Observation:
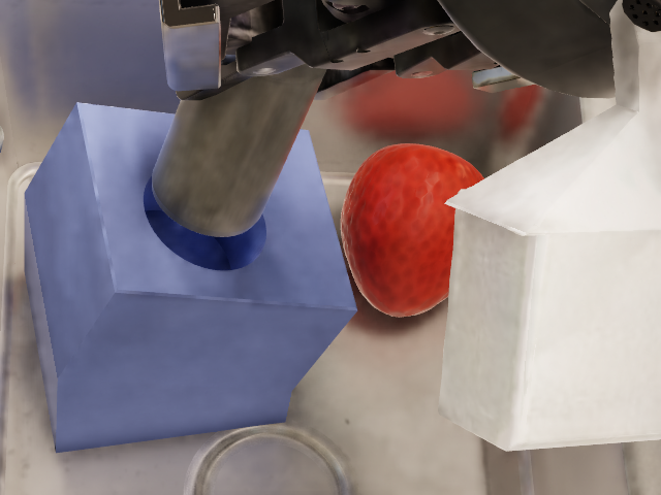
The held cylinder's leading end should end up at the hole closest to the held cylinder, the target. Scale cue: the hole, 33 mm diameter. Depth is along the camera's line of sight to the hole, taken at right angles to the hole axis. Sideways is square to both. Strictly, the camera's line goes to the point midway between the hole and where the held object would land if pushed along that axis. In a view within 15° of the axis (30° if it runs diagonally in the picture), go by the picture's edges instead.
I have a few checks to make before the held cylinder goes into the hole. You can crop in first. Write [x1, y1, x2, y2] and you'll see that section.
[0, 10, 340, 350]
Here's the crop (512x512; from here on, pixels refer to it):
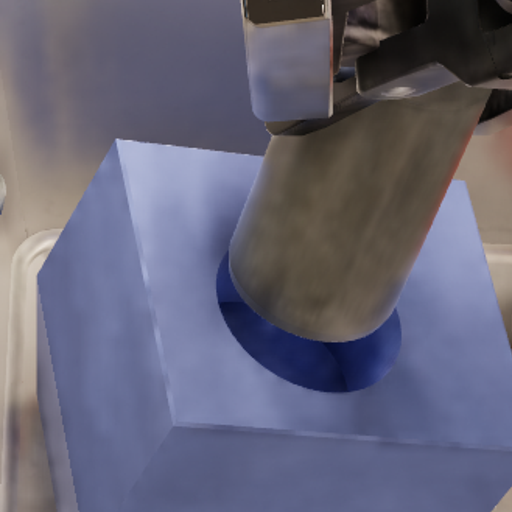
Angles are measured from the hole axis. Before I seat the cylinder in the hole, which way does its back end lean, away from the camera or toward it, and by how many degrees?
Away from the camera, by 5.8 degrees.
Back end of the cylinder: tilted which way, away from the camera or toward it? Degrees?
Away from the camera, 5.8°
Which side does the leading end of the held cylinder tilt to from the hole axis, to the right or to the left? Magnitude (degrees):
right, 8.9°
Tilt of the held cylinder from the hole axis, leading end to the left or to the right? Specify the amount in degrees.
right, 8.9°
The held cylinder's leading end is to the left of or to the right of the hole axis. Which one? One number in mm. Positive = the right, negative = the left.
-2.4
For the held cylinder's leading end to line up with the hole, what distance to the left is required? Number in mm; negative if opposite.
-2.4
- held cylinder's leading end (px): [308, 284]
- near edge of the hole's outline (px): [268, 370]
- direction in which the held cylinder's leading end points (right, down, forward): [-0.34, 0.70, 0.62]
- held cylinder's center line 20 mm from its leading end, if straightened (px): [359, 210]
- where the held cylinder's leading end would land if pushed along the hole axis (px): [296, 302]
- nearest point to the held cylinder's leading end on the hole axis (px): [322, 290]
